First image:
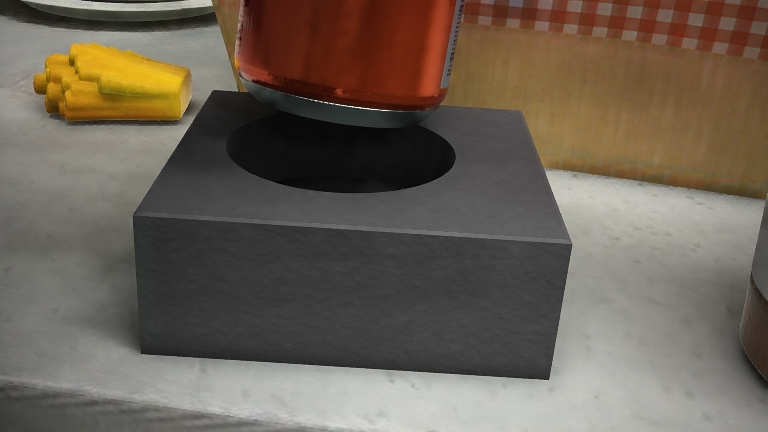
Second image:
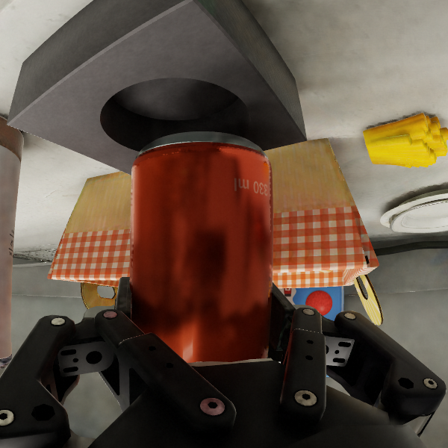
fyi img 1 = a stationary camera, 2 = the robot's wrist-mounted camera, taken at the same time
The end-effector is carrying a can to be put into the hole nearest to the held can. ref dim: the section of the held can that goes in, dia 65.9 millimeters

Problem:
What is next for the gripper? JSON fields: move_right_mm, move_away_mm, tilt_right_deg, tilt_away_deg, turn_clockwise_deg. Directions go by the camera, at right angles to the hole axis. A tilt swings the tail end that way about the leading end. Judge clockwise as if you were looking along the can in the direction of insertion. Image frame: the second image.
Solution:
{"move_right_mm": -12.0, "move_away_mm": -12.5, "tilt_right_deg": 0, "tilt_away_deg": -10, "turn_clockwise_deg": 0}
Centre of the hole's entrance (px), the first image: (341, 147)
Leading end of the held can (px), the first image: (336, 107)
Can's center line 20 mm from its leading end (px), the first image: (346, 43)
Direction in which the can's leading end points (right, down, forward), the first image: [-0.17, 0.94, 0.29]
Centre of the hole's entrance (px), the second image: (175, 124)
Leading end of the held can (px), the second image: (201, 149)
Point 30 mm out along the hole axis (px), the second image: (174, 185)
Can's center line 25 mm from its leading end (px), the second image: (202, 200)
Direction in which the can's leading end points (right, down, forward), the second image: [0.01, -1.00, 0.00]
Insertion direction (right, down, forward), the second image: [0.03, -0.98, 0.17]
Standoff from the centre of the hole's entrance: 6.5 mm
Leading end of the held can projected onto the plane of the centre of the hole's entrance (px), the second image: (201, 137)
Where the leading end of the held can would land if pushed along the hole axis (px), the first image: (335, 127)
